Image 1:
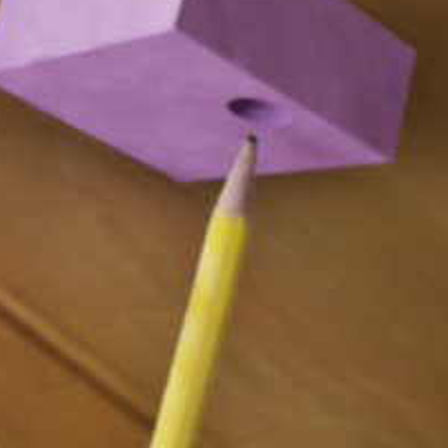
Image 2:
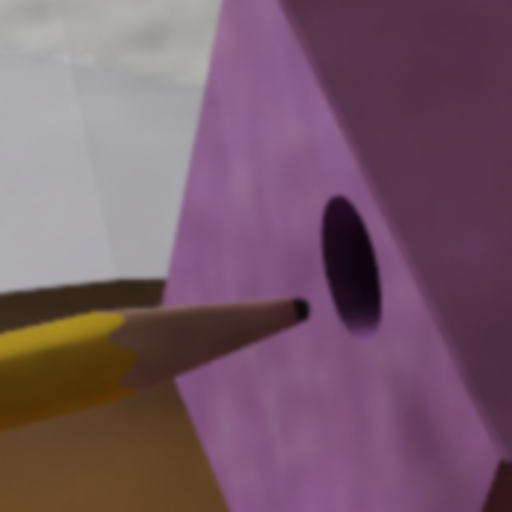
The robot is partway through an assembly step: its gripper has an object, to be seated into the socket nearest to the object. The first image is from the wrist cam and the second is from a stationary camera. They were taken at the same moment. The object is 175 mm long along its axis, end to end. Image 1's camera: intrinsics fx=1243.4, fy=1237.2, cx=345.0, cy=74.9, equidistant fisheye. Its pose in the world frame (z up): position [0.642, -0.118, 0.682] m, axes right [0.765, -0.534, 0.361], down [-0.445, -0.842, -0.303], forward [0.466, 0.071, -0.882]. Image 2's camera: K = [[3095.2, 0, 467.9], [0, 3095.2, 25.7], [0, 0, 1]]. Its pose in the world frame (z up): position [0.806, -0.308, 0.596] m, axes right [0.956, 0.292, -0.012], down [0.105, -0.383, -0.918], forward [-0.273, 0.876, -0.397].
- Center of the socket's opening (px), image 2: (350, 269)
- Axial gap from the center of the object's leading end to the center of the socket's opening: 3.8 mm
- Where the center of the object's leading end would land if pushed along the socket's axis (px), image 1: (257, 116)
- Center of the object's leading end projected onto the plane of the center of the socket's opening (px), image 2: (353, 297)
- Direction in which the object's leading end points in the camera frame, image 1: [0.22, -0.90, 0.38]
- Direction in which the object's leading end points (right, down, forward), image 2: [0.91, -0.19, 0.37]
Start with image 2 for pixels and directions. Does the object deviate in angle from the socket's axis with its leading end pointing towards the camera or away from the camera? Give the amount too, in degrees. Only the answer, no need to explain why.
Towards, 1°
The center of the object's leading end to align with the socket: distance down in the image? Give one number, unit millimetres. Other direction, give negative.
-2.3
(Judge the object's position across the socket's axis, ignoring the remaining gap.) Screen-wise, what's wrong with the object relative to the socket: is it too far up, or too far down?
It's too far down on the screen.
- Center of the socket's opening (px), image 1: (260, 112)
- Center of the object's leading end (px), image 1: (252, 135)
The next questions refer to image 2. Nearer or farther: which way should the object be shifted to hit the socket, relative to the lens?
Nearer
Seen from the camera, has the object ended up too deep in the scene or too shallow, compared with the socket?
Too deep
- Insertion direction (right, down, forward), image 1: [0.20, -0.90, 0.39]
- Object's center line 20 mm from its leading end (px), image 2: (73, 365)
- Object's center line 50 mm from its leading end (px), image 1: (181, 403)
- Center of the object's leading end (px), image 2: (310, 307)
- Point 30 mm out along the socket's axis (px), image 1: (221, 270)
